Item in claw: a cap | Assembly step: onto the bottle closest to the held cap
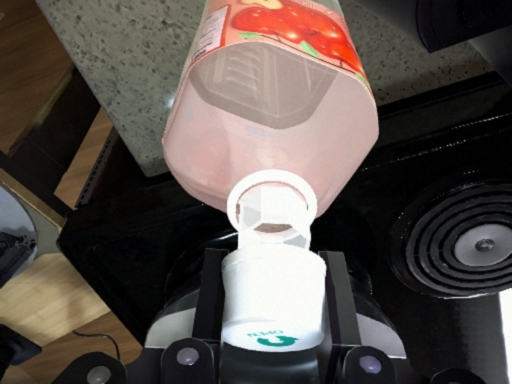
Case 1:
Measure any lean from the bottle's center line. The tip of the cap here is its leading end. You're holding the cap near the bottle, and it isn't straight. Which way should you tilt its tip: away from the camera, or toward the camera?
away

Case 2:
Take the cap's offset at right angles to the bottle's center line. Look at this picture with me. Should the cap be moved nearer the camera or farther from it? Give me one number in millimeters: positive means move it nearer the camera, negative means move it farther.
-5 mm

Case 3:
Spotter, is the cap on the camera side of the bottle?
Yes

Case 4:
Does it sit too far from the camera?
No.

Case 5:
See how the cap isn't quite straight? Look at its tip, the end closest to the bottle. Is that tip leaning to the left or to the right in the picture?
Right

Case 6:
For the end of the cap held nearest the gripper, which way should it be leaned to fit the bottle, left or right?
right

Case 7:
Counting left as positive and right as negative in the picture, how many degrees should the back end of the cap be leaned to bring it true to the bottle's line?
-2°
